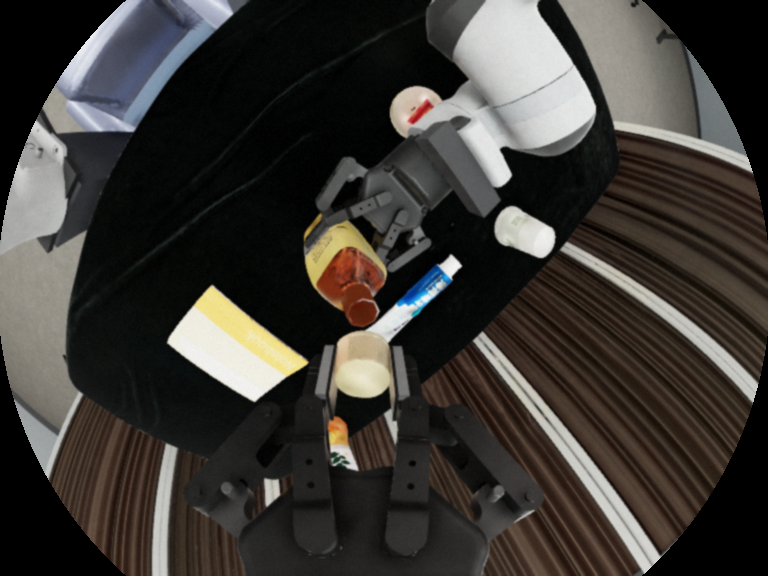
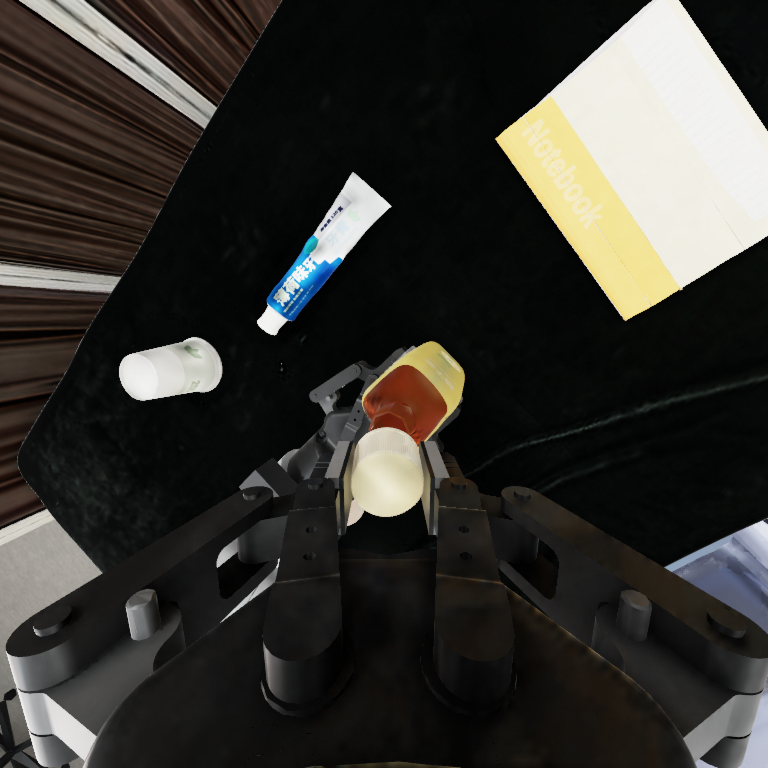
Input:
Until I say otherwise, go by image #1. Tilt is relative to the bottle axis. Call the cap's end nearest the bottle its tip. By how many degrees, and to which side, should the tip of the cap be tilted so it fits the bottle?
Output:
13° to the left
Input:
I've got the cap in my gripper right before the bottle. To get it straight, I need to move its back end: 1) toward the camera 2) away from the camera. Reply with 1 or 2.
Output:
2
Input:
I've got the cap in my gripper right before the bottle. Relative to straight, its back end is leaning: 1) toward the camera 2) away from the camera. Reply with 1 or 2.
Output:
1
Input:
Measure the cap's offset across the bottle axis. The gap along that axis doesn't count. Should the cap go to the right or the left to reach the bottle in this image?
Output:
The right
